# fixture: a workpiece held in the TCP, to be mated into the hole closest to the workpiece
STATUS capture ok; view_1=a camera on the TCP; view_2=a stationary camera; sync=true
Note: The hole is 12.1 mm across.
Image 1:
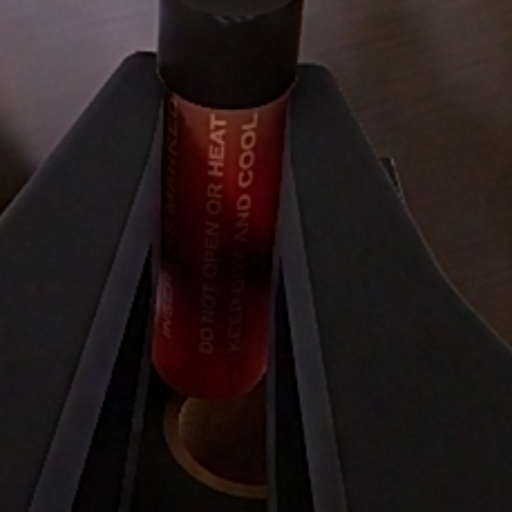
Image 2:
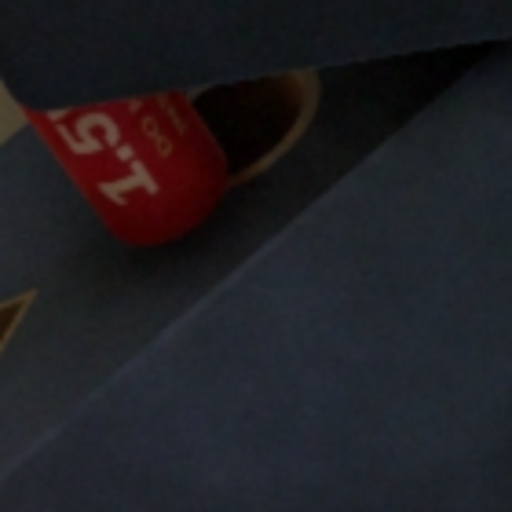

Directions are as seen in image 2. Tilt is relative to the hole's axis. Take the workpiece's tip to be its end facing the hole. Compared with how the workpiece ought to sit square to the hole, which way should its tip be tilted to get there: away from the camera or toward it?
Toward it
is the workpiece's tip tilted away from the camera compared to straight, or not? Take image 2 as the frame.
yes
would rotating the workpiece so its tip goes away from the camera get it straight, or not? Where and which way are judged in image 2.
no
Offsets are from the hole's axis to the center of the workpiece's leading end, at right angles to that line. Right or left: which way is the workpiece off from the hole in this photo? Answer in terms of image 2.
It's off to the left.
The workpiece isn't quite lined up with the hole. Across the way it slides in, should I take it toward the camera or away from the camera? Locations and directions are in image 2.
away
